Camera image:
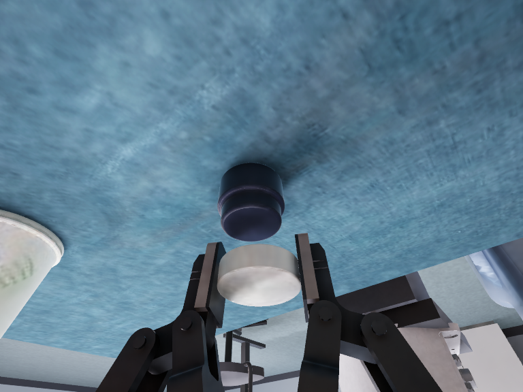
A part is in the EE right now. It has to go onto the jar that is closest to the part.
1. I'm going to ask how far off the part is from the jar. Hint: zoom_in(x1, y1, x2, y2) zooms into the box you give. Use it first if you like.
zoom_in(190, 180, 310, 300)
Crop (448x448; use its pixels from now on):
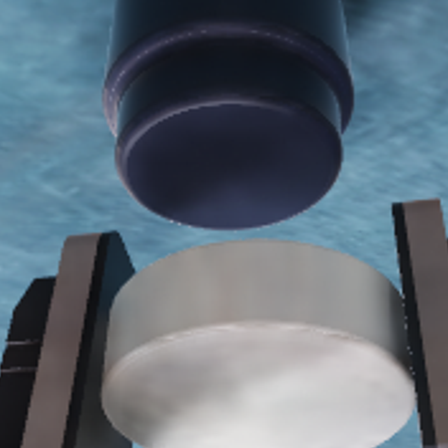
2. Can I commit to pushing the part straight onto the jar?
No. Move the part 3.8 mm to the left and 2.7 mm toward the viewer. Then push it straight on.
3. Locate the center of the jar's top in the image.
(229, 171)
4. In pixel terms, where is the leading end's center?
(258, 321)
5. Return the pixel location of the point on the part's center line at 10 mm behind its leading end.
(259, 390)
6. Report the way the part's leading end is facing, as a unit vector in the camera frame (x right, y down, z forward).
[-0.01, -0.71, 0.71]
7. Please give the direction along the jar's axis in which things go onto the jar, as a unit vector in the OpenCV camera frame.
[-0.03, -0.72, 0.69]
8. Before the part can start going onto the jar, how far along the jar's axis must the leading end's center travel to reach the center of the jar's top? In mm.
23.7 mm
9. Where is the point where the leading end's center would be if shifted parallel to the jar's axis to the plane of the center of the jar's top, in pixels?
(254, 181)
